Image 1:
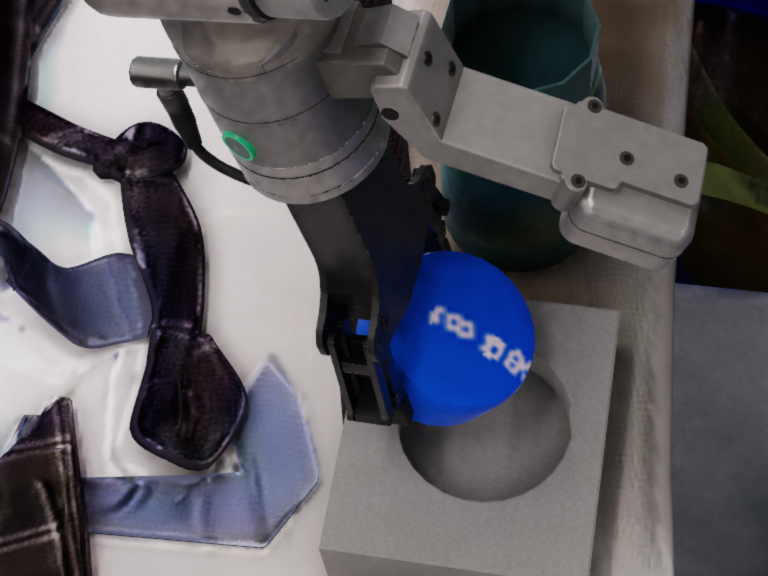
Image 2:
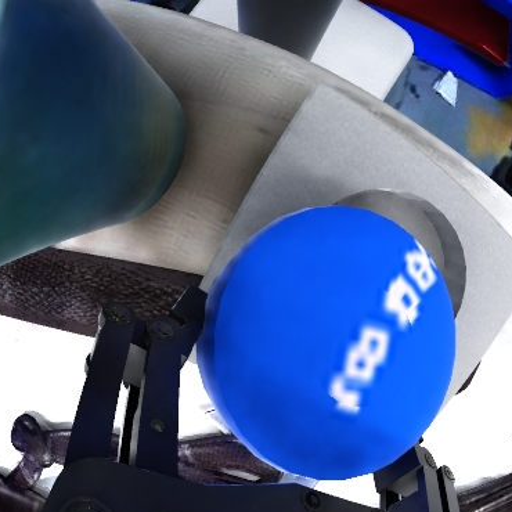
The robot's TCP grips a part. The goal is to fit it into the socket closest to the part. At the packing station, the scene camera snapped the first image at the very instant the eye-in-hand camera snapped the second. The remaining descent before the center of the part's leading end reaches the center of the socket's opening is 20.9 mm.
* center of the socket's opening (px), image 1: (484, 418)
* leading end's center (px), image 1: (433, 346)
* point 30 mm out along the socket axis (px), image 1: (483, 390)
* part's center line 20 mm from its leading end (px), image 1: (452, 331)
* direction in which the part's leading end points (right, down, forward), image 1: [-0.37, 0.35, 0.86]
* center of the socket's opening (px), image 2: (384, 289)
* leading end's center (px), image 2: (312, 344)
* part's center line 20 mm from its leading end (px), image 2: (343, 347)
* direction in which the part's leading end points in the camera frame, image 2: [-0.35, -0.01, 0.94]
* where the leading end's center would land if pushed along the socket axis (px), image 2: (302, 319)
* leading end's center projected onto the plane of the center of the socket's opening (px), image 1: (435, 366)
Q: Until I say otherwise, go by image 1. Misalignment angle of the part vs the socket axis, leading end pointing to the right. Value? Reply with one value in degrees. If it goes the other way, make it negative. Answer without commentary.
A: -26
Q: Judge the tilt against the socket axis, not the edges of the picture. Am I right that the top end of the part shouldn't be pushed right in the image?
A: Yes
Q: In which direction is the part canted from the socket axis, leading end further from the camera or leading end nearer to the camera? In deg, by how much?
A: 7 deg further
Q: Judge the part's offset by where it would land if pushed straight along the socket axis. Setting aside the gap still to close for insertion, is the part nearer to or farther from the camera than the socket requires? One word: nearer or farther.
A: farther
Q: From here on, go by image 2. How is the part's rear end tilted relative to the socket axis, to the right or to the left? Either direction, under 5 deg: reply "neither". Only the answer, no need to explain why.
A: right
